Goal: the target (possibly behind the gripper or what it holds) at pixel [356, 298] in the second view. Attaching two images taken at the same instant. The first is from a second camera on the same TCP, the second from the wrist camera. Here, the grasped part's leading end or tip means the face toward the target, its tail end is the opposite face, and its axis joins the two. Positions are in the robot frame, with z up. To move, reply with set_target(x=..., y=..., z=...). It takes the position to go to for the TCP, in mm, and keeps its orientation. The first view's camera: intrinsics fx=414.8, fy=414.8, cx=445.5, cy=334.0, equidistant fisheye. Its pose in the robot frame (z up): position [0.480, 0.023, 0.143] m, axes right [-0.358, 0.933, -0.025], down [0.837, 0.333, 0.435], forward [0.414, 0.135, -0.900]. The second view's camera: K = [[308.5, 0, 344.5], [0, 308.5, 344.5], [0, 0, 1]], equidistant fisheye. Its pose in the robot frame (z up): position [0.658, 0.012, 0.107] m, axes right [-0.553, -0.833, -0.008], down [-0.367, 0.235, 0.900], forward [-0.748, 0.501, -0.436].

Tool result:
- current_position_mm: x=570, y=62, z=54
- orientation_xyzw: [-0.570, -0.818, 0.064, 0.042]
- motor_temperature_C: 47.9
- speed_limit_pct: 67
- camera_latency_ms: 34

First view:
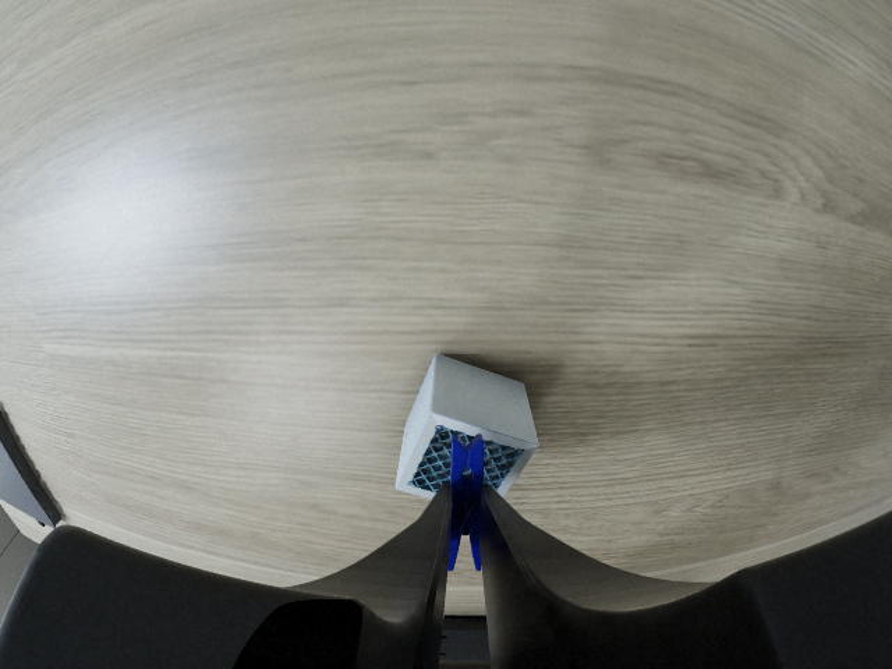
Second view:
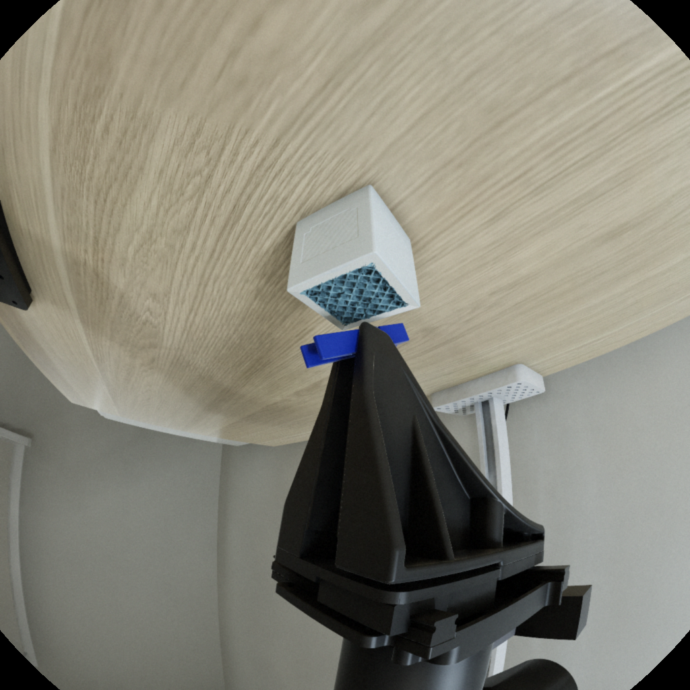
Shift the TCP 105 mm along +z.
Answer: set_target(x=570, y=62, z=159)
